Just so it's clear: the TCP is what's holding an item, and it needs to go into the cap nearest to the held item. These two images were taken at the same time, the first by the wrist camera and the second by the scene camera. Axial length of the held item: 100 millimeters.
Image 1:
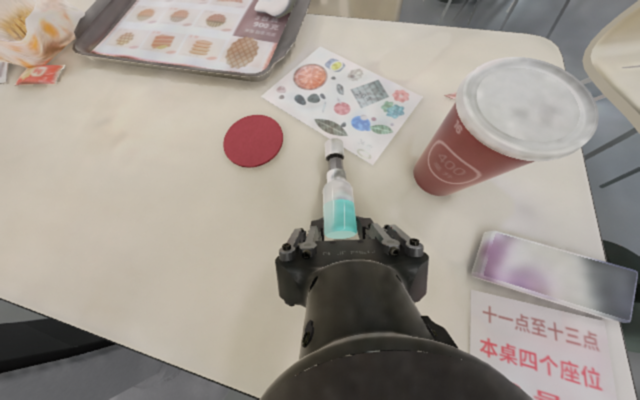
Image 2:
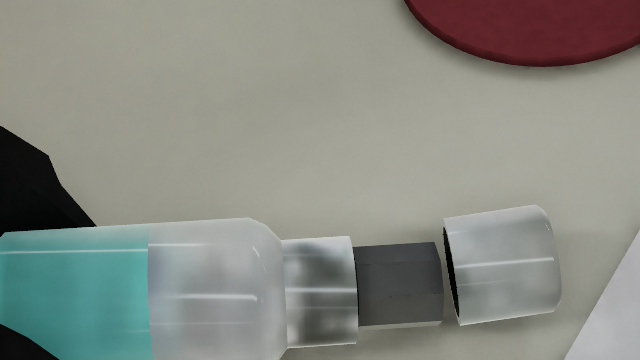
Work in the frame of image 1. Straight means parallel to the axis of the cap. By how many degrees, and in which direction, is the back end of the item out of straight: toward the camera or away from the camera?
8.5°, toward the camera
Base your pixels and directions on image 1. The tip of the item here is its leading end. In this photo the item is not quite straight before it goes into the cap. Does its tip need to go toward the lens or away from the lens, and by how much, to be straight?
Toward the lens, 8.5°
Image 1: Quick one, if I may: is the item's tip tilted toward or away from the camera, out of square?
Away
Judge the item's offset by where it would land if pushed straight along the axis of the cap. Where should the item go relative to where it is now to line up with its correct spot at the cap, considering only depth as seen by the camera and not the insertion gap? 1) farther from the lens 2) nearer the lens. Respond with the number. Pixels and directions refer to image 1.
2
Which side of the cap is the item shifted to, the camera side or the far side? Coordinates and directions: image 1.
The far side, 3.4 mm.
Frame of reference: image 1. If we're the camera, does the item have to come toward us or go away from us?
toward us
